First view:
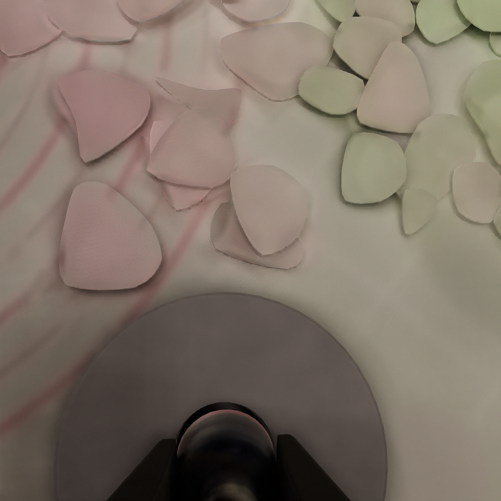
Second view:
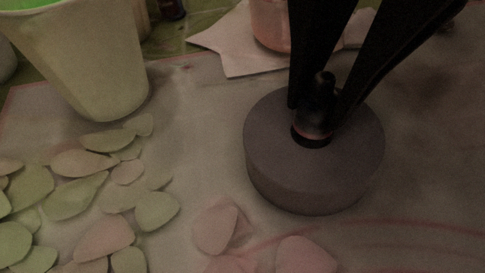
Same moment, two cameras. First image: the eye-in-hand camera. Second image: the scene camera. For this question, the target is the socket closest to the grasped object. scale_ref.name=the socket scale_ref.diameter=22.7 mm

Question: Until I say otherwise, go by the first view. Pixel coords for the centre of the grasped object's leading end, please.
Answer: (225, 458)

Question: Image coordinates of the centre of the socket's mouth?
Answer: (224, 455)

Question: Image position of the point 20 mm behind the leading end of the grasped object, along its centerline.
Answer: (228, 492)

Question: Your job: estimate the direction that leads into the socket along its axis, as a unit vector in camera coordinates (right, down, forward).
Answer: [-0.07, 0.27, 0.96]

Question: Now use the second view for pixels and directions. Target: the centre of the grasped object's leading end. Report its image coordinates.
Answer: (312, 126)

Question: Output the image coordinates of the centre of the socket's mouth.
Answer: (312, 131)

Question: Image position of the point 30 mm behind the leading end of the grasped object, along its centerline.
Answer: (325, 77)

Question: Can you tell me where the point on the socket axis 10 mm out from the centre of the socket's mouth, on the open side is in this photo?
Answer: (313, 119)

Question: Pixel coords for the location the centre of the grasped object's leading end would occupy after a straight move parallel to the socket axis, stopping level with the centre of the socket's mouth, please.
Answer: (312, 130)

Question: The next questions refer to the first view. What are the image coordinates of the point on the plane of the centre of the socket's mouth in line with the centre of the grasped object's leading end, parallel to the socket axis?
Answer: (225, 457)

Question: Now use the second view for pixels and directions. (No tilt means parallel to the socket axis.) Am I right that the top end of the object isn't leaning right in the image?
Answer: No

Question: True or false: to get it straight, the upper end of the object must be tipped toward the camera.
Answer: True

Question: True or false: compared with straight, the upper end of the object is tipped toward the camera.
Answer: False
